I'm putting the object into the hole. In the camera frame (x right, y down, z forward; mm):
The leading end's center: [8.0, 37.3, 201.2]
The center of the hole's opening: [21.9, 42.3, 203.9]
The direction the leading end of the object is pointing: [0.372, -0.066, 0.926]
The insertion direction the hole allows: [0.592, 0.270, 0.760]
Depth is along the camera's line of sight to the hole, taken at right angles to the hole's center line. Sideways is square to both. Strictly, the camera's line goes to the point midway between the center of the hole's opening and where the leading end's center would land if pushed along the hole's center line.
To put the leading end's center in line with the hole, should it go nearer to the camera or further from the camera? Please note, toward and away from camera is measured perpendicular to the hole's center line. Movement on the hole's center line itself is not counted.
Nearer
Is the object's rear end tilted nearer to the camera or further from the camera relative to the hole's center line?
Nearer
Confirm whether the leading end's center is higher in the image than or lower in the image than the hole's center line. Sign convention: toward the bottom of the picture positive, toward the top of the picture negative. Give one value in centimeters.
-0.14
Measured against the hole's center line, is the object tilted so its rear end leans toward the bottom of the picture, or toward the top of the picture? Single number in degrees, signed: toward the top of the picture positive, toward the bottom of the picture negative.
-18
